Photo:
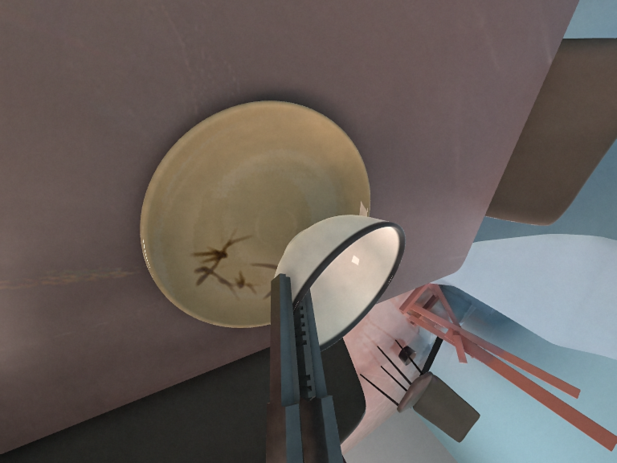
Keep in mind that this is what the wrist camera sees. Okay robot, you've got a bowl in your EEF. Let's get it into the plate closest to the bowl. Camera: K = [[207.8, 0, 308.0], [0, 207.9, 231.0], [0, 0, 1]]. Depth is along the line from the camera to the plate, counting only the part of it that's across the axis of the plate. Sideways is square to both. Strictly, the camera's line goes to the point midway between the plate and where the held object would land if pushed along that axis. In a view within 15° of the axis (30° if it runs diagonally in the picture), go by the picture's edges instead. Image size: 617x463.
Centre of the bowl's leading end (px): [305, 250]
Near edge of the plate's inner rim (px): [186, 143]
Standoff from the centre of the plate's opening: 11.4 mm
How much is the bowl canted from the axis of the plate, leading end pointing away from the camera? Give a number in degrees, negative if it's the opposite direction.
-12.0
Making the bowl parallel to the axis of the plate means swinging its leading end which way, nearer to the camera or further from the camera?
Further
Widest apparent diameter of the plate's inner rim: 234 px
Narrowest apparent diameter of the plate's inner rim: 203 px
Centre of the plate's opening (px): [286, 235]
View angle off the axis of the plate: 34.4 degrees
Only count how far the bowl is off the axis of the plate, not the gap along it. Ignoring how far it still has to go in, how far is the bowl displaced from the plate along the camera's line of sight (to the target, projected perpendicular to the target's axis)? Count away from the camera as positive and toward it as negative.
+18.6 mm
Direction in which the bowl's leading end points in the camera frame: [-0.60, -0.48, 0.64]
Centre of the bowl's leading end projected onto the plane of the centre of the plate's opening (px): [299, 245]
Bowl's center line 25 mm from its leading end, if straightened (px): [320, 264]
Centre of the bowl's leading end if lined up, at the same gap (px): [291, 240]
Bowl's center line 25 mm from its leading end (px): [323, 267]
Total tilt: 12.0 degrees
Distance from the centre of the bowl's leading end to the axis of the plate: 18.7 mm
